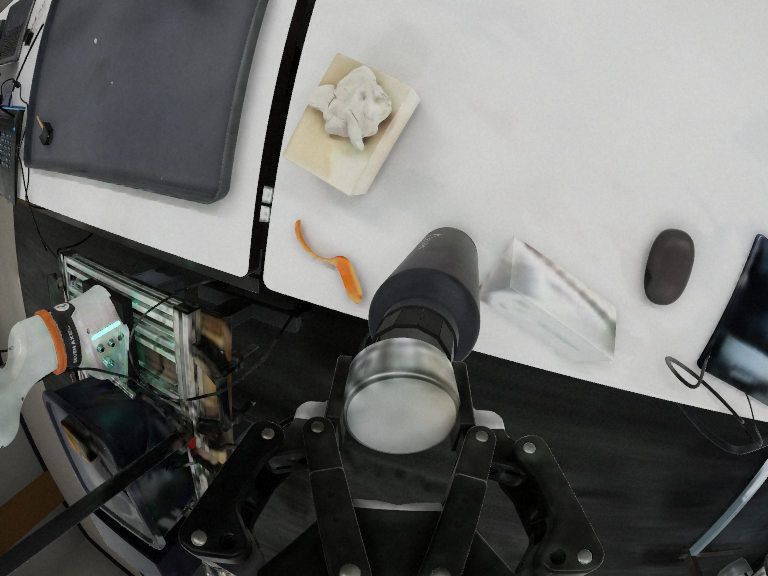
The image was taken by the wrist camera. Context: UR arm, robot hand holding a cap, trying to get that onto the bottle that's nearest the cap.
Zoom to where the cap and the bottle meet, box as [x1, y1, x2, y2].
[310, 260, 490, 440]
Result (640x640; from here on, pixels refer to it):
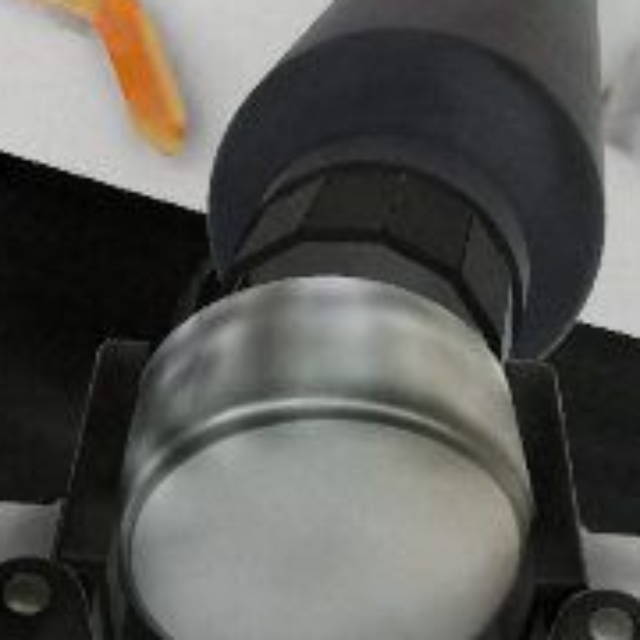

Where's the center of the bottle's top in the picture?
(347, 371)

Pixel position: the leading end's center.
(321, 436)

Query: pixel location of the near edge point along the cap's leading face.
(385, 281)

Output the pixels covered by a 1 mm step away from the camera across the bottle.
6.2

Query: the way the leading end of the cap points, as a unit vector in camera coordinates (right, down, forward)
[0.02, -0.41, 0.91]

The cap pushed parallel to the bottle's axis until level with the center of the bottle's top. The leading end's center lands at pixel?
(342, 384)

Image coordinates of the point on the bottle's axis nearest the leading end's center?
(327, 422)

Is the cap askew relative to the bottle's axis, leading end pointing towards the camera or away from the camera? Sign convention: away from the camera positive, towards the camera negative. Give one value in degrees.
-3

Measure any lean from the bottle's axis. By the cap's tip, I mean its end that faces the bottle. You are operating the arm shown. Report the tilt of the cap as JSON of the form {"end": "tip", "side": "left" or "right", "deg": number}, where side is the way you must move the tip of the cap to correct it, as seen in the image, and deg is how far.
{"end": "tip", "side": "right", "deg": 15}

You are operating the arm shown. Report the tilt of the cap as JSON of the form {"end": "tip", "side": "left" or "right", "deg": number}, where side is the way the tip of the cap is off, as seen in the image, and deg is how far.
{"end": "tip", "side": "left", "deg": 15}

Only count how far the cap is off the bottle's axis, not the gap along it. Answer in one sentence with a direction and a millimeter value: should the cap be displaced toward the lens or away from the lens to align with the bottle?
It should be displaced 2.2 mm toward the lens.

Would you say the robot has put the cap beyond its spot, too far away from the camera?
Yes
